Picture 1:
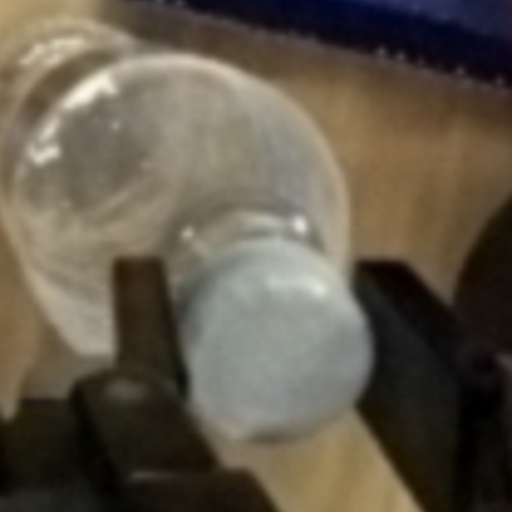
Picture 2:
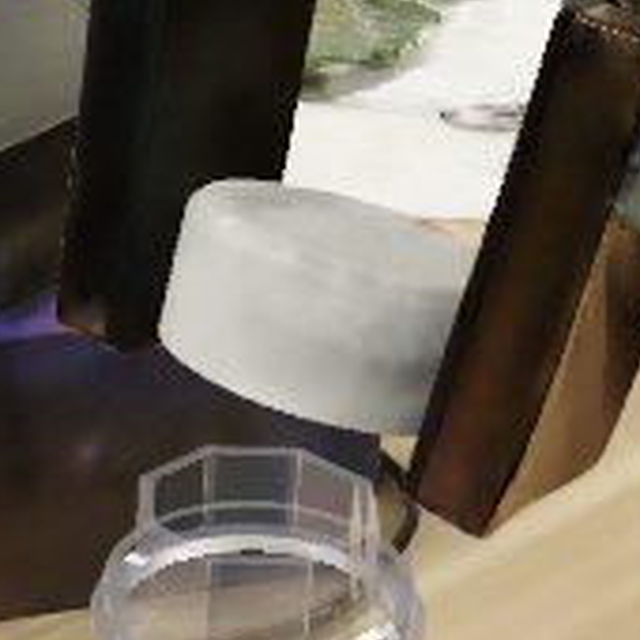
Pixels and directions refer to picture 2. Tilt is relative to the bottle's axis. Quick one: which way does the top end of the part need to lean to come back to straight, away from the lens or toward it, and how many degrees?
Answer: Toward the lens, 8.8°

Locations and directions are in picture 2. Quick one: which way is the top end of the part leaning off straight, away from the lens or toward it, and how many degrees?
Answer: Away from the lens, 8.8°

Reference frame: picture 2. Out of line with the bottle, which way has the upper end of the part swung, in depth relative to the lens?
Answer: Away from the lens

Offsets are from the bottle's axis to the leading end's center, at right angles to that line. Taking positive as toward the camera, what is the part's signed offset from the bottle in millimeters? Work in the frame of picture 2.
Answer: +2.5 mm

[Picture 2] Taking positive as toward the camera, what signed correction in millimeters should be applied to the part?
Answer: -2.5 mm

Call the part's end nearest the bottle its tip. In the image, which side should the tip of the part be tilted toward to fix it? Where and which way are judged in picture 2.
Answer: Right

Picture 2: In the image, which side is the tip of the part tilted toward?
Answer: Left

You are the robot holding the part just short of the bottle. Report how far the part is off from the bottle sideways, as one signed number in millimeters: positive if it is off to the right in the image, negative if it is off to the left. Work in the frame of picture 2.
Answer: +4.2 mm
